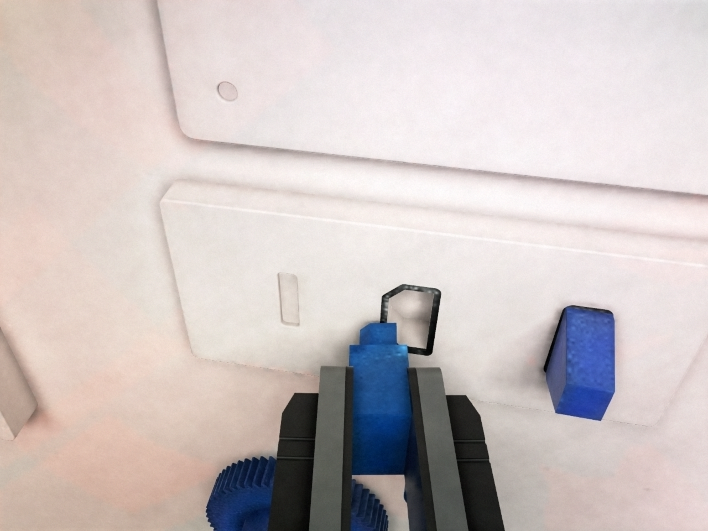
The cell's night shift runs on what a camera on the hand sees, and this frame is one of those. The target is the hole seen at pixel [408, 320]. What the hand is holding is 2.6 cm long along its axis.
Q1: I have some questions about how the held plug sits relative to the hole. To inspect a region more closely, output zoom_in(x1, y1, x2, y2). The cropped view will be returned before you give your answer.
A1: zoom_in(260, 240, 550, 530)
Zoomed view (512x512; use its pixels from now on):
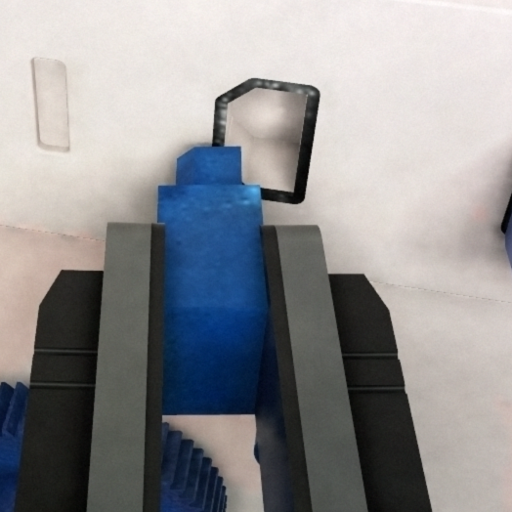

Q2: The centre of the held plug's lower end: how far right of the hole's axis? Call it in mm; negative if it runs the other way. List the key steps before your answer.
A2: Leading end at (206, 190), hole at (262, 142)
Gap along the axis ≈ 2.6 mm
Pushed straight in, it lands at (209, 176)
Its miss has a component of 46.0 px left
Scale that way ≈ 7.68 px/mm
Offset = 46.0 / 7.68 = 6.0 mm
So: -6.0

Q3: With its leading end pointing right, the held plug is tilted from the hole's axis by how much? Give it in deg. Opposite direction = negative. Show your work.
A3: Leading end at (206, 190)
20 mm back along its center line: (210, 317)
If it were straight, that would be at (181, 315)
The difference has a component of 29.2 px right
At about 8.51 px/mm, that's 29.2 / 8.51 = 3.4 mm
Its rear end leans asin(3.4 / 20) = 10° that way, so its leading end points left
So: -10

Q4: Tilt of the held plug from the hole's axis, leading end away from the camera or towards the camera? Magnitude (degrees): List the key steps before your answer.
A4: If it were straight, the held plug would be seen about 48° from end-on
It's seen about 48° from end-on
Its rear end leans 48 - 48 = 0°
So: 0°

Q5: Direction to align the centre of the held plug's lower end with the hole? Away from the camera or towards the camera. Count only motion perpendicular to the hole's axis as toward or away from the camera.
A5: towards

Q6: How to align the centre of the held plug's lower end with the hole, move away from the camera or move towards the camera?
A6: towards
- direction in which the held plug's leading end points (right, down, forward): [0.00, -0.65, 0.76]
